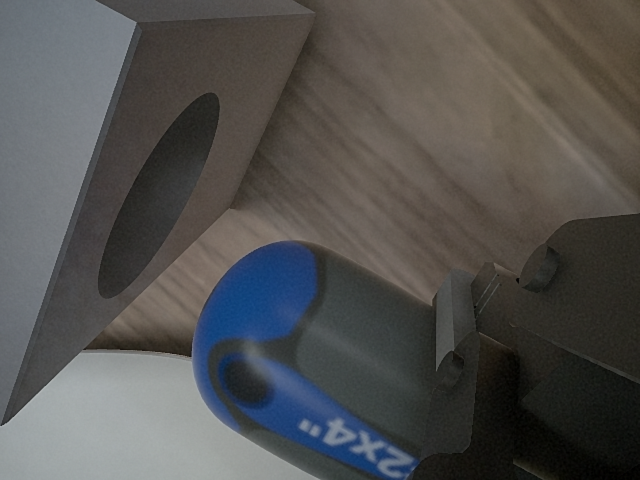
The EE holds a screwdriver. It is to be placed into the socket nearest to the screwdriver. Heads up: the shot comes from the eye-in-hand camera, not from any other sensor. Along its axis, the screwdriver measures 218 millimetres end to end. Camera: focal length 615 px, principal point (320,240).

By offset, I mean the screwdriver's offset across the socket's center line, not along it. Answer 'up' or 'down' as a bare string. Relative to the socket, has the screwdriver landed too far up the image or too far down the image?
down
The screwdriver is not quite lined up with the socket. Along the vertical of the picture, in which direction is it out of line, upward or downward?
Downward
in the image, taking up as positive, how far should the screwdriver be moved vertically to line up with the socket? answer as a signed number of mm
+12.3 mm
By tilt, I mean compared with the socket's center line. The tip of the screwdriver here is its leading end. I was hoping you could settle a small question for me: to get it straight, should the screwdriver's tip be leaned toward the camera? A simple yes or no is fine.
Yes
